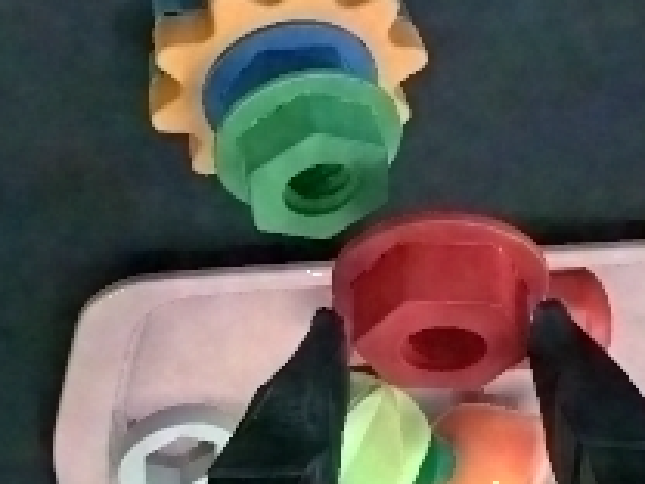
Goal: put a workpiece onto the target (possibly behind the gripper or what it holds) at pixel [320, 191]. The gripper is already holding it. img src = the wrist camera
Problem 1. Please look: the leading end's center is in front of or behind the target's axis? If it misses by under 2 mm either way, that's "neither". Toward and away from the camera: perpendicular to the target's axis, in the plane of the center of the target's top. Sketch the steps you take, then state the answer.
Leading end at (439, 277), target at (320, 191)
Gap along the axis ≈ 19.8 mm
Pushed straight on, it lands at (406, 185)
Its miss has a component of 20.3 px away from the viewer
Scale that way ≈ 3.77 px/mm
Offset = 20.3 / 3.77 = 5.4 mm
=> behind

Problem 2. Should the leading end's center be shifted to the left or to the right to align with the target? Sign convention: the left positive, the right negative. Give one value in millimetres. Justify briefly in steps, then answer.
Leading end at (439, 277), target at (320, 191)
Gap along the axis ≈ 19.8 mm
Pushed straight on, it lands at (406, 185)
Its miss has a component of 84.8 px to the right
Scale that way ≈ 5.78 px/mm
Offset = 84.8 / 5.78 = 14.7 mm
=> 14.7
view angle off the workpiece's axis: 56 deg
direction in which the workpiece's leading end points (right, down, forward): [0.00, -0.66, 0.75]
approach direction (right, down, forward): [-0.24, -0.61, 0.76]
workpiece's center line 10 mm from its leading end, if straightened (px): (458, 331)
